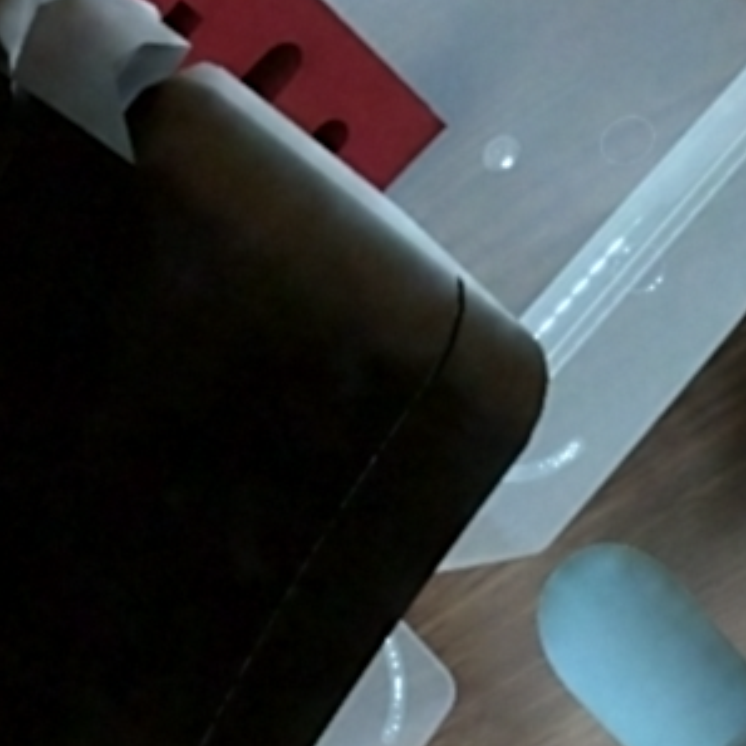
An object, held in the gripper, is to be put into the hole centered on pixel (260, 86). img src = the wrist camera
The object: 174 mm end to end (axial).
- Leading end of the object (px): (561, 565)
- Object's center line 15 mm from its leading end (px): (629, 641)
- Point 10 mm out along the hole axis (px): (275, 103)
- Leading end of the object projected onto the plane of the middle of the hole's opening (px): (203, 99)

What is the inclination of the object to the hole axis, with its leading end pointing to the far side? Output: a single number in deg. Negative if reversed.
5

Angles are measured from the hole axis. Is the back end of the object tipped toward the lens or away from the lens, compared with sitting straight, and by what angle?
Toward the lens, 5°

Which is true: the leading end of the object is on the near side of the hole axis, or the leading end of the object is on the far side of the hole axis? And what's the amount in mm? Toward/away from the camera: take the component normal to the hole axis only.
8 mm to the near side

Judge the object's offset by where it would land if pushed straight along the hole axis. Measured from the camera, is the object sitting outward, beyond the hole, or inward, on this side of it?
Inward

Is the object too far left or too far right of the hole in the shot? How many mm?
Left, 13 mm
